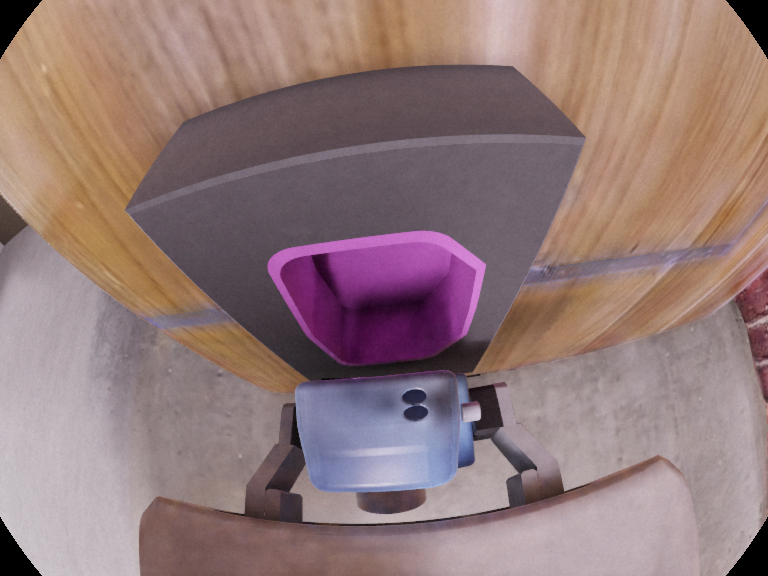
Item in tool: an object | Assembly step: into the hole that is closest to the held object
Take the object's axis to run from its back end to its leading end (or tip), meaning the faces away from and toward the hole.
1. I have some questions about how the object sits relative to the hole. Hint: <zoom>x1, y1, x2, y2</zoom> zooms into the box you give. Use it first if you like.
<zoom>90, 106, 560, 576</zoom>
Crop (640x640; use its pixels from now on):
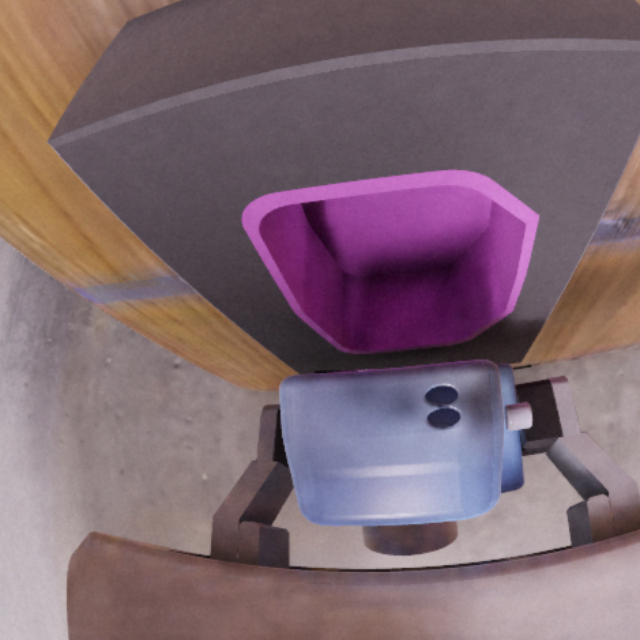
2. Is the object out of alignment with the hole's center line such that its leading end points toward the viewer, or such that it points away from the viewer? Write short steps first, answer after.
If it were straight, the object would be seen about 76° from end-on
It's seen about 88° from end-on
Its back end leans 88 - 76 = 12° away from the viewer, so its leading end points toward the viewer
Answer: Toward
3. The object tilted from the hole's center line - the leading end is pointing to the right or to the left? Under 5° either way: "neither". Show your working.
Leading end at (410, 369)
50 mm back along its center line: (426, 540)
If it were straight, that would be at (426, 550)
The difference has a component of 1.7 px to the right
At about 3.79 px/mm, that's 1.7 / 3.79 = 0.4 mm
Its back end leans asin(0.4 / 50) = 0° that way
Answer: neither
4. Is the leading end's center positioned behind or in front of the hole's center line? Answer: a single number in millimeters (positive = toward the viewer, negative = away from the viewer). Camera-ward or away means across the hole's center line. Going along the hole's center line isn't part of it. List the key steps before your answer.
Leading end at (410, 369), hole at (405, 296)
Gap along the axis ≈ 15.1 mm
Pushed straight in, it lands at (406, 319)
Its miss has a component of 22.6 px away from the viewer
Scale that way ≈ 1.42 px/mm
Offset = 22.6 / 1.42 = 15.9 mm
Answer: -15.9
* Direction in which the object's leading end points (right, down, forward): [-0.09, -0.94, 0.32]
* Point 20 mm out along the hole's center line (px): (411, 372)
